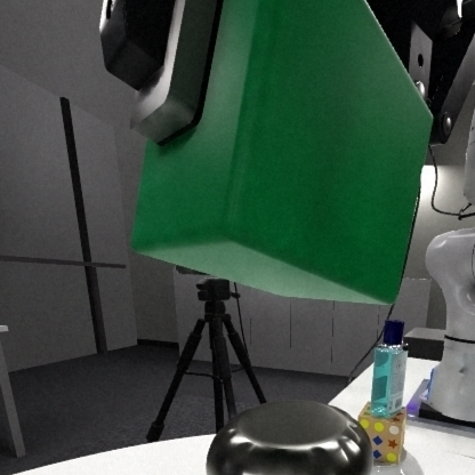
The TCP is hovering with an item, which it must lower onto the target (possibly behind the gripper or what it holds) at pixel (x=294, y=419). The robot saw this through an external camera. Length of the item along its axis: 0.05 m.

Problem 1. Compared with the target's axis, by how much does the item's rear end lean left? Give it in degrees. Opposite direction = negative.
-10

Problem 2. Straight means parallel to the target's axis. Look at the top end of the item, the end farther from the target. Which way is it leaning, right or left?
Right

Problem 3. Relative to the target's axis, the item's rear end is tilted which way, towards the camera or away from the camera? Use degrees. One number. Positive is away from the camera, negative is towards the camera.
8

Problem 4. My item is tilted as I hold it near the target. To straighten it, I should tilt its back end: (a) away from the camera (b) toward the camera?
b

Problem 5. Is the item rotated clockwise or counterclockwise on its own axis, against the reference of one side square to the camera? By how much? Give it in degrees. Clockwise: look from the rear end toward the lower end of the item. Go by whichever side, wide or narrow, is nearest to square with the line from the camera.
Counterclockwise, 34 degrees

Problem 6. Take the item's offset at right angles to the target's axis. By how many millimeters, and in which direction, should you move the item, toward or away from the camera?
9.3 mm toward the camera

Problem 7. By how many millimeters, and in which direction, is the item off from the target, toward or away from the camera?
9.3 mm away from the camera
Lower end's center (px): (267, 280)
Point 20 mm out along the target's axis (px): (295, 344)
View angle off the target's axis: 64 degrees
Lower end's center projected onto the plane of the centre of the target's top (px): (268, 405)
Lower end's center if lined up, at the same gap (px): (295, 281)
